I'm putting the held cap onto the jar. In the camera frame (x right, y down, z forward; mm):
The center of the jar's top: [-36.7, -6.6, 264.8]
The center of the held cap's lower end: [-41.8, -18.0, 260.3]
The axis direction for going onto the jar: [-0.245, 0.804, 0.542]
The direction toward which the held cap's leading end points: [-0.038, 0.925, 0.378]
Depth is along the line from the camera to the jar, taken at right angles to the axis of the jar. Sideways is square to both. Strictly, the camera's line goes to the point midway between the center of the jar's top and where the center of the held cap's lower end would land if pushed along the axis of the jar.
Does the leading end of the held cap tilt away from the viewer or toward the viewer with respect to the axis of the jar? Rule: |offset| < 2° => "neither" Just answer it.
Toward

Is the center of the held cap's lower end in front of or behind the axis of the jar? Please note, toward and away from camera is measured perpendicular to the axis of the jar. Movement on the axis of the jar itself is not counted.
Behind

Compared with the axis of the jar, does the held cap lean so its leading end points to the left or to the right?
Right

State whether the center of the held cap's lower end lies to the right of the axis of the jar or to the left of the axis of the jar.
Left
